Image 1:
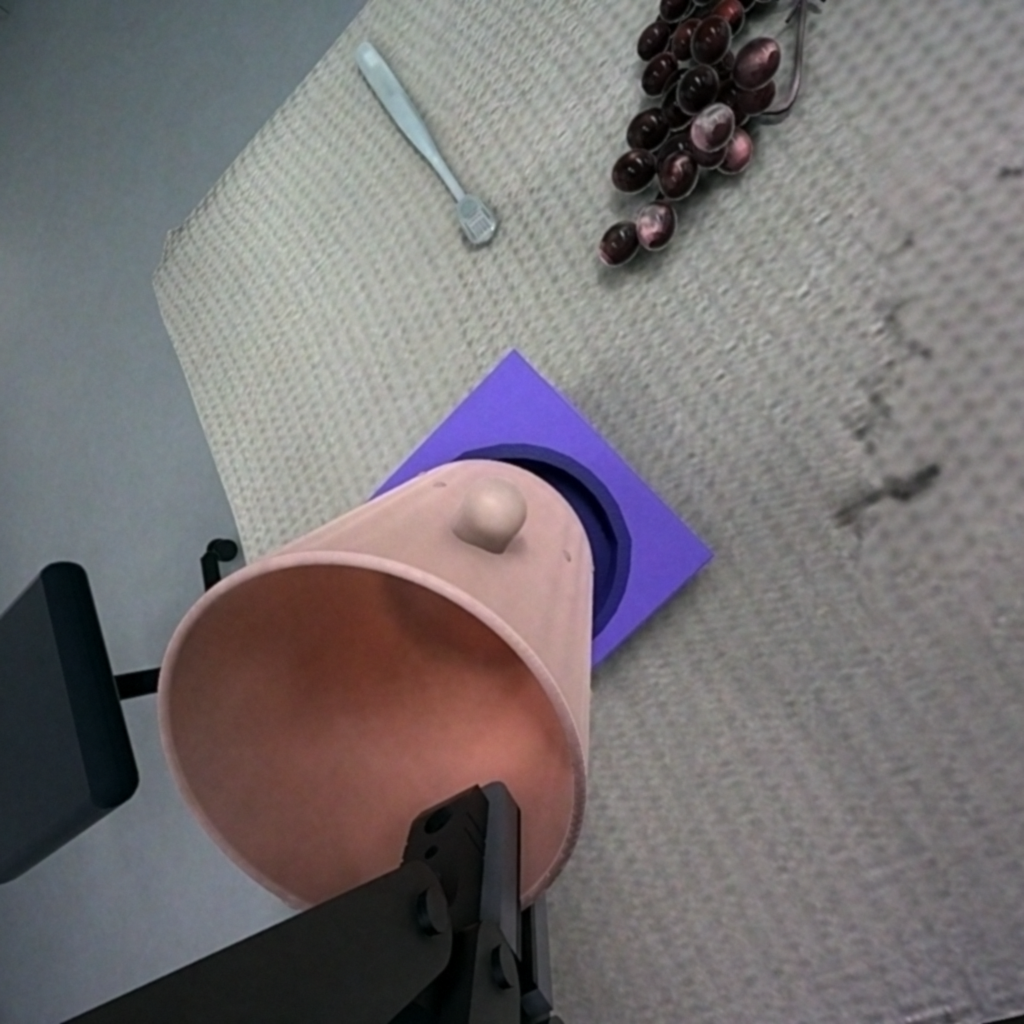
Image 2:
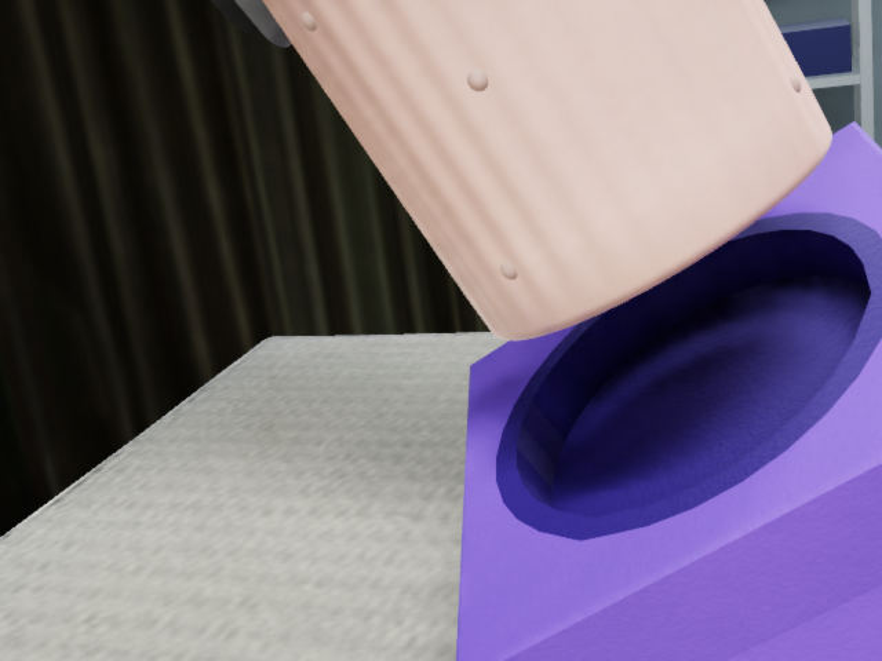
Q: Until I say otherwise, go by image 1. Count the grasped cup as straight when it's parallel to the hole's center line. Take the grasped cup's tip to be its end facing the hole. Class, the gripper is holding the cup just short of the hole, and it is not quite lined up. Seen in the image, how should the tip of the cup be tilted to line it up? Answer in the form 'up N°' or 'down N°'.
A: down 7°
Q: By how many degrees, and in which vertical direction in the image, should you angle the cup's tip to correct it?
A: 7° down
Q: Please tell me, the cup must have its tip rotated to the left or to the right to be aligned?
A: To the left.
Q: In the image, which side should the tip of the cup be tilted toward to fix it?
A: Left
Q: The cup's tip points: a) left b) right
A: b
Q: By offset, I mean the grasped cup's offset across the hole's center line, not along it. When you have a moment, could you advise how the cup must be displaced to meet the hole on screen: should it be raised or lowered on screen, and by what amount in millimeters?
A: Lowered, 3.8 mm
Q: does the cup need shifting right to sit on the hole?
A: yes
